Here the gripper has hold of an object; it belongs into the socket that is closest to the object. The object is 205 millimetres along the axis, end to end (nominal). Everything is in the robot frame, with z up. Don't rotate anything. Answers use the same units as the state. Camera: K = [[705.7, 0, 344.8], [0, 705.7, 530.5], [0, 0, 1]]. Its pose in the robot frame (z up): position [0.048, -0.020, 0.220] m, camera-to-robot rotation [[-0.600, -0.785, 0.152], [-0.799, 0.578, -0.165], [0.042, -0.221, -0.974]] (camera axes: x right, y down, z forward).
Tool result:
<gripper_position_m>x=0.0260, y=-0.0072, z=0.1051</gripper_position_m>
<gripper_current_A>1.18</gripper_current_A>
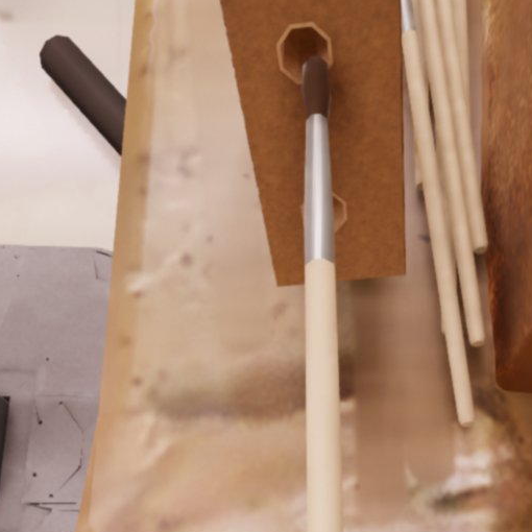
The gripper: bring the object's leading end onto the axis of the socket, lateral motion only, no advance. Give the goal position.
x=0.0271, y=-0.0052, z=0.1045
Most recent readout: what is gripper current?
1.18 A
